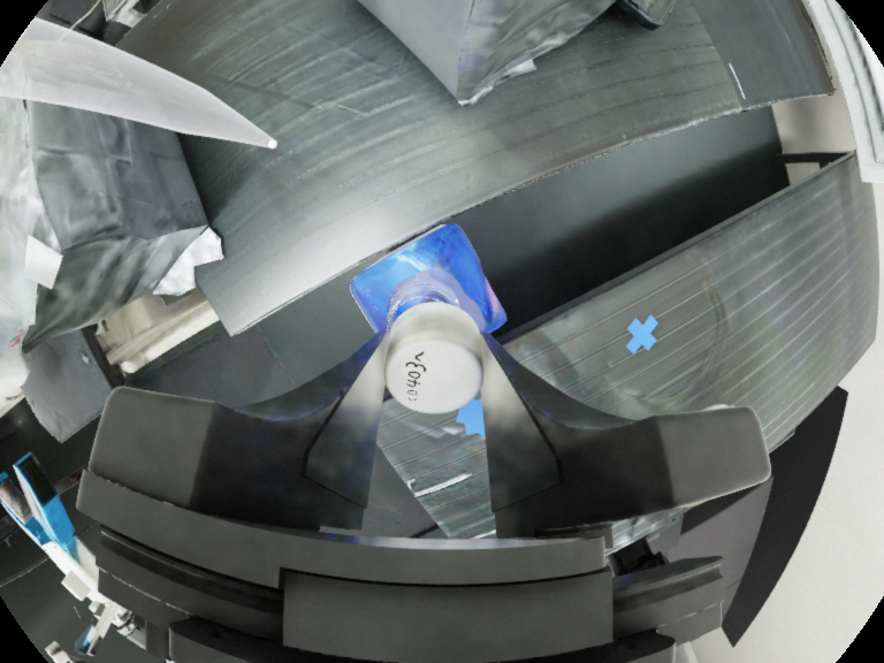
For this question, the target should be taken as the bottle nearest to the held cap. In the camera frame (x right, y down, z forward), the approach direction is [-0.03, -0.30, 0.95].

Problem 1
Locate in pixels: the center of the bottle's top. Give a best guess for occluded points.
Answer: (421, 331)
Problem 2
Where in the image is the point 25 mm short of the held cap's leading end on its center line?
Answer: (433, 378)
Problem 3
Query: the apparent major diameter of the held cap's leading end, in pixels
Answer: 92 px
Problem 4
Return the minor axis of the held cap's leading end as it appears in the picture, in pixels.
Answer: 76 px
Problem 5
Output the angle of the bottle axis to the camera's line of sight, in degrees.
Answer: 18°
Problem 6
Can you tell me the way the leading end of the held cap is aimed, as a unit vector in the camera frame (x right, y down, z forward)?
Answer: [0.00, -0.53, 0.85]
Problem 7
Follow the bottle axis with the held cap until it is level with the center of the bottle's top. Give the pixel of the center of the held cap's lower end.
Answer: (434, 338)
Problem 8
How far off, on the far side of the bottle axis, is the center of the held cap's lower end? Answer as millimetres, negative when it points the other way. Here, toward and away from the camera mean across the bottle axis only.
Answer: 3.4
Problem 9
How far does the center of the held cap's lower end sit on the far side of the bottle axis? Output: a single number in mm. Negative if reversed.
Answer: 3.4
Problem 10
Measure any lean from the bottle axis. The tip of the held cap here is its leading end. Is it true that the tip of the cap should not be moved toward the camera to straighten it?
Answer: Yes
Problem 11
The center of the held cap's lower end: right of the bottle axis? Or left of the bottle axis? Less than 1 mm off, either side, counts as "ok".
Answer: Right
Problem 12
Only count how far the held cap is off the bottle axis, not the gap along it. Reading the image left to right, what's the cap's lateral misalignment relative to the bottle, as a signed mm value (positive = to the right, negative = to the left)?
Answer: +6.0 mm
